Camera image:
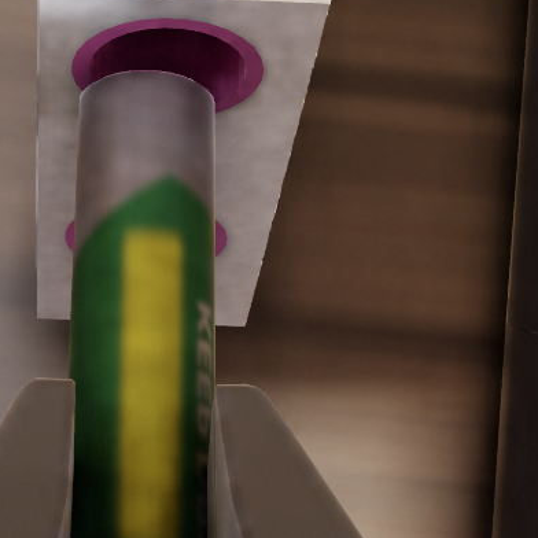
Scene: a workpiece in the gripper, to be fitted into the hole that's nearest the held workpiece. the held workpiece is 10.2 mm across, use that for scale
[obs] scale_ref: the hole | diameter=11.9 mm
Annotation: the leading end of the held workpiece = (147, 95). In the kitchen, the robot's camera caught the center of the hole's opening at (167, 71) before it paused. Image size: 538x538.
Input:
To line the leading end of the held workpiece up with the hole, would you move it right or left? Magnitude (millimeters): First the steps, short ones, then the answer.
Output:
Leading end at (147, 95), hole at (167, 71)
Gap along the axis ≈ 0.8 mm
Pushed straight in, it lands at (147, 86)
Its miss has a component of 20.1 px left
Scale that way ≈ 13.18 px/mm
Offset = 20.1 / 13.18 = 1.5 mm
So: Right, 1.5 mm
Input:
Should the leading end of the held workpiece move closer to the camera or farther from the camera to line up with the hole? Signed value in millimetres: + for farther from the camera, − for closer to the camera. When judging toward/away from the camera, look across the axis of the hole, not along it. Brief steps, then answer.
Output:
Leading end at (147, 95), hole at (167, 71)
Gap along the axis ≈ 0.8 mm
Pushed straight in, it lands at (147, 86)
Its miss has a component of 15.8 px farther from the camera
Scale that way ≈ 6.91 px/mm
Offset = 15.8 / 6.91 = 2.3 mm
So: -2.3
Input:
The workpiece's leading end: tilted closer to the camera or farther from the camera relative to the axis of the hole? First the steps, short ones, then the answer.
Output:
Leading end at (147, 95)
30 mm back along its center line: (138, 498)
If it were straight, that would be at (140, 487)
The difference has a component of 13.2 px farther from the camera
At about 4.84 px/mm, that's 13.2 / 4.84 = 2.7 mm
Its rear end leans asin(2.7 / 30) = 5° that way, so its leading end points closer to the camera
So: Closer
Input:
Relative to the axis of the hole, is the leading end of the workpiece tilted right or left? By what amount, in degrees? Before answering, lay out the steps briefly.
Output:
Leading end at (147, 95)
30 mm back along its center line: (138, 498)
If it were straight, that would be at (140, 487)
The difference has a component of 1.8 px left
At about 15.03 px/mm, that's 1.8 / 15.03 = 0.1 mm
Its rear end leans asin(0.1 / 30) = 0° that way
So: 0°
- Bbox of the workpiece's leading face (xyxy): [80, 65, 214, 123]
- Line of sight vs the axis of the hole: 58°
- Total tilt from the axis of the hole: 5°
